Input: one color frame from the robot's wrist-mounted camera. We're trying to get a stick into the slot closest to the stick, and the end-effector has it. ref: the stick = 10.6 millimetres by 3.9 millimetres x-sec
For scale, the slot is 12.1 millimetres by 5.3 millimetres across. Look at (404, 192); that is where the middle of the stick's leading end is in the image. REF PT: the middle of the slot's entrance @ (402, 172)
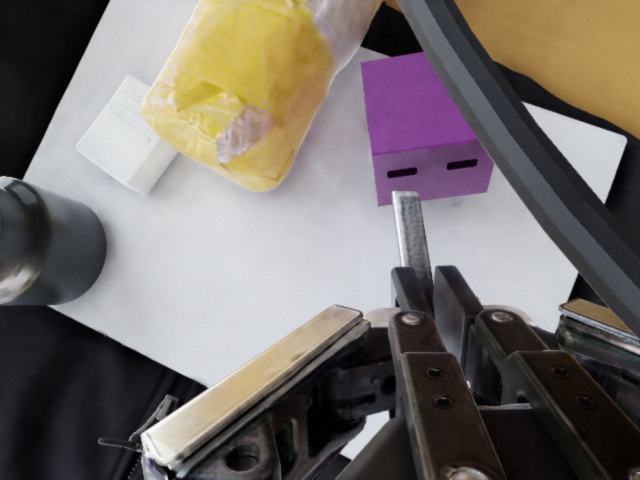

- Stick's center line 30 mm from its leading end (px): (414, 261)
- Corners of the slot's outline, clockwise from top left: (386, 171), (417, 167), (417, 174), (387, 178)
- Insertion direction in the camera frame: [-0.05, -0.89, 0.46]
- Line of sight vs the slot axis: 56°
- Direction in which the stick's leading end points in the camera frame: [-0.04, -0.89, 0.45]
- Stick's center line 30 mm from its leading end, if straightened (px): (415, 261)
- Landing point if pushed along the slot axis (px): (401, 170)
